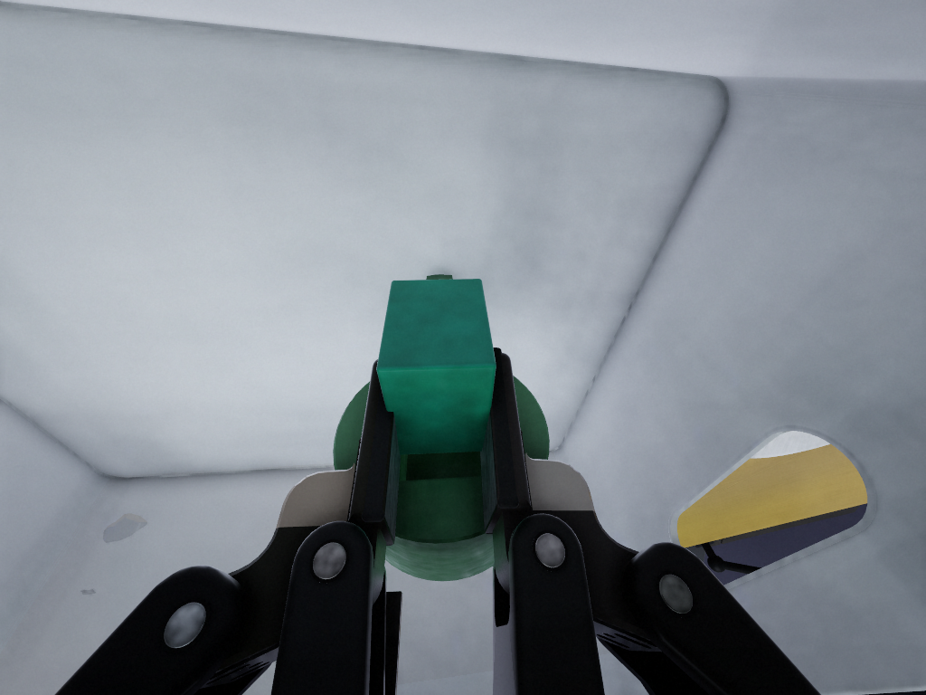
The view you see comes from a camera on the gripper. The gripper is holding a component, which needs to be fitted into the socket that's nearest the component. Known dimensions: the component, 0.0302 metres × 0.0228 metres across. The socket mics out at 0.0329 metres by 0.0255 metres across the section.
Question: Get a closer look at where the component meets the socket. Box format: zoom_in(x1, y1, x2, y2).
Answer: zoom_in(310, 270, 590, 550)
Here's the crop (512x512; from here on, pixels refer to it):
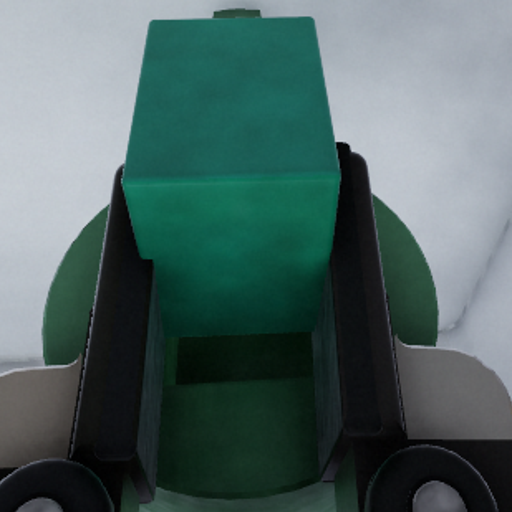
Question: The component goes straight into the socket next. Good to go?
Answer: Yes. It's lined up and straight, so push it straight in.
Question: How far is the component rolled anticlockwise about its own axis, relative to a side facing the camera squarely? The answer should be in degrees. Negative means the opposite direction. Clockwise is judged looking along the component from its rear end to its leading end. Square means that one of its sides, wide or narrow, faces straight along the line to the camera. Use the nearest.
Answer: -2
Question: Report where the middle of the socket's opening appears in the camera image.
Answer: [242, 285]
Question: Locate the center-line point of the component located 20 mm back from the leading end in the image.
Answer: [235, 158]
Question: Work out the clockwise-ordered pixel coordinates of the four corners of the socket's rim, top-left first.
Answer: [171, 213], [309, 207], [330, 375], [155, 386]
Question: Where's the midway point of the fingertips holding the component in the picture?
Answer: [240, 200]
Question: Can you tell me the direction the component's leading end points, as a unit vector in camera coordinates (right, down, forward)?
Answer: [-0.01, 0.72, 0.70]
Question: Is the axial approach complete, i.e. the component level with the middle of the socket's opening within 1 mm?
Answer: No
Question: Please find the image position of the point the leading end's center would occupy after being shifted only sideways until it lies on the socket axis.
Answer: [239, 252]
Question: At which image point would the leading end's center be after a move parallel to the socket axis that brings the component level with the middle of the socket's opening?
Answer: [243, 281]
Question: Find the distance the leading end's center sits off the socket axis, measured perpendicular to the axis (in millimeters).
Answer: 0.8
